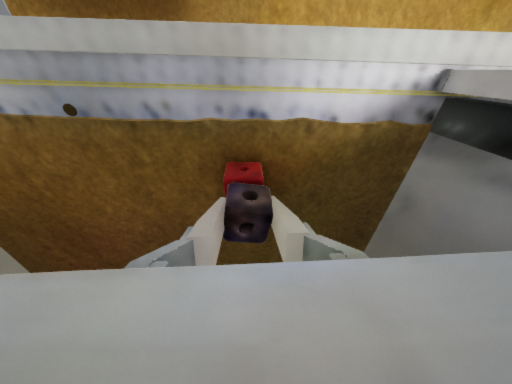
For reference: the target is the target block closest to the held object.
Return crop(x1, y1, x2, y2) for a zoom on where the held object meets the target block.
crop(190, 140, 290, 240)
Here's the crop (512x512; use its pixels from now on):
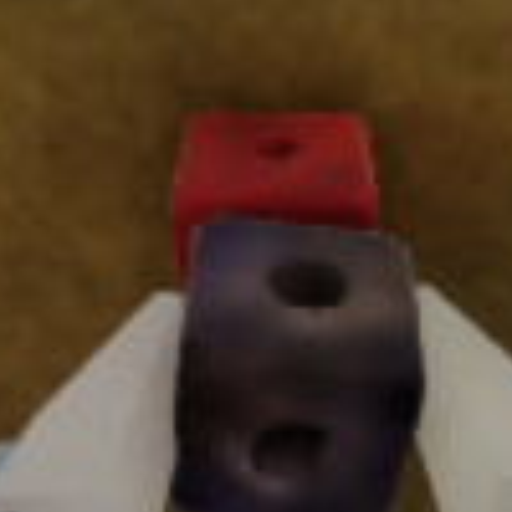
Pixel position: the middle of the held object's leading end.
(289, 302)
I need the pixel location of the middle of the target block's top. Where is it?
(276, 282)
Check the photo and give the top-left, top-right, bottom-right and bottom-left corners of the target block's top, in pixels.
(173, 199), (374, 197), (367, 354), (187, 358)
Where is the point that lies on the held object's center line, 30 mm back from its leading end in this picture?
(293, 431)
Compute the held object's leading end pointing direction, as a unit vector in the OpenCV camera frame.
[-0.06, -0.58, 0.81]
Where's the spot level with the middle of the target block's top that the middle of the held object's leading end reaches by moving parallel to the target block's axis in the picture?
(289, 299)
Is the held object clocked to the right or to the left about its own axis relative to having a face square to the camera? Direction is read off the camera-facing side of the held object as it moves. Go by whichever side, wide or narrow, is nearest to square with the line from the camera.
Right
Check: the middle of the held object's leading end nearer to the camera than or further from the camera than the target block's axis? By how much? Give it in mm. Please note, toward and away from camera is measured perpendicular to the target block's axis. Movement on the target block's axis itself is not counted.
Further, 3.6 mm
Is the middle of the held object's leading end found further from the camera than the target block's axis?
Yes
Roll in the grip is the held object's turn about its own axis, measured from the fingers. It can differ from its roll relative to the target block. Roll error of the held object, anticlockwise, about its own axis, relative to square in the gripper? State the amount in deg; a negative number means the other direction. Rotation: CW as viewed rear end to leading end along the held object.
-9
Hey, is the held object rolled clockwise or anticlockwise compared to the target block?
Clockwise
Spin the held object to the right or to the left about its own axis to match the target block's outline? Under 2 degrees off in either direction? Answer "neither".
Left
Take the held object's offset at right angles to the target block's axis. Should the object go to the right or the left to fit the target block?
It should go to the left.
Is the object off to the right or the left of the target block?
It's off to the right.
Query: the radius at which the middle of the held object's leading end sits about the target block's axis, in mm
4.2 mm
